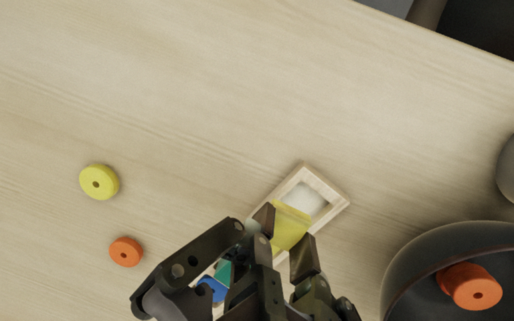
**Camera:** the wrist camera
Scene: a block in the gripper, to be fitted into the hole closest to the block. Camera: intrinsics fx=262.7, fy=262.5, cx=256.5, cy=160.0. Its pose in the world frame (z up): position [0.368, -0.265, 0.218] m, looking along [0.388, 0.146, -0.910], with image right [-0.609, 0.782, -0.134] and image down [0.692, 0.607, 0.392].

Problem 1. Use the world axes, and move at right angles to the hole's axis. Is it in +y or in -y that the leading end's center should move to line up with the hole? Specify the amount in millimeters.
17.9 mm +y
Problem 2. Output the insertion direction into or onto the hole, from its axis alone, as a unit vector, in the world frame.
[0.00, 0.00, -1.00]
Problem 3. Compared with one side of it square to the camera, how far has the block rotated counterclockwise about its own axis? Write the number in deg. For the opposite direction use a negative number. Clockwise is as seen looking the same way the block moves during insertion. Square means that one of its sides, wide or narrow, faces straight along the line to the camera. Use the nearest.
-29.2
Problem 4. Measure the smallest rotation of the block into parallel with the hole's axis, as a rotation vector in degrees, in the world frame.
[2, 2, 0]
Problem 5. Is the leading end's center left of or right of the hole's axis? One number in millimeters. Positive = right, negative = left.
-16.8
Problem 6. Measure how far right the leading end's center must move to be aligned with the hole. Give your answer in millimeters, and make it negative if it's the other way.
16.8
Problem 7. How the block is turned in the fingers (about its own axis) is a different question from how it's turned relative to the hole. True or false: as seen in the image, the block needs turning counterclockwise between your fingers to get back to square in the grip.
False
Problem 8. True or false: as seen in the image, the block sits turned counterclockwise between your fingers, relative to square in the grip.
True
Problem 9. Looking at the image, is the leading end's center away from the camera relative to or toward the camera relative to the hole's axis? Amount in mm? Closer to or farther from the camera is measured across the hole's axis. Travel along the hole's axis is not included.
7.8 mm toward
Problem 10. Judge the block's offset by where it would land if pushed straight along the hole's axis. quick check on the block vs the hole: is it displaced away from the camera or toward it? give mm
toward the camera, 7.8 mm
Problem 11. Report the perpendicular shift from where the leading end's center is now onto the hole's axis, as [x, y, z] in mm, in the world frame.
[-4.9, 17.9, 0.0]
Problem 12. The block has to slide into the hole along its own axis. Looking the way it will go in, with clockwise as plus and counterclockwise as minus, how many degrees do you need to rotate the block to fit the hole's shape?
+11.6°
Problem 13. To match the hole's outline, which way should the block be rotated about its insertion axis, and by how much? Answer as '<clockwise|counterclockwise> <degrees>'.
clockwise 11.6
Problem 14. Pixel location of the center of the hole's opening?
[302, 207]
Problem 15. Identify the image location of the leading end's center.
[282, 221]
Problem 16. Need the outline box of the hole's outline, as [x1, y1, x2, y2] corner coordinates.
[271, 180, 334, 233]
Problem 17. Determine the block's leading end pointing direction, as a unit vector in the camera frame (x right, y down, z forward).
[0.08, -0.38, 0.92]
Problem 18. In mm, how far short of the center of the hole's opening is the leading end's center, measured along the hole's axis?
32.7 mm
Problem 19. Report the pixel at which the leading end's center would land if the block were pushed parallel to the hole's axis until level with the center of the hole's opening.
[283, 199]
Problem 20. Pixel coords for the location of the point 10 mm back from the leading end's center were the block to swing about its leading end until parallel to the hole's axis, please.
[281, 229]
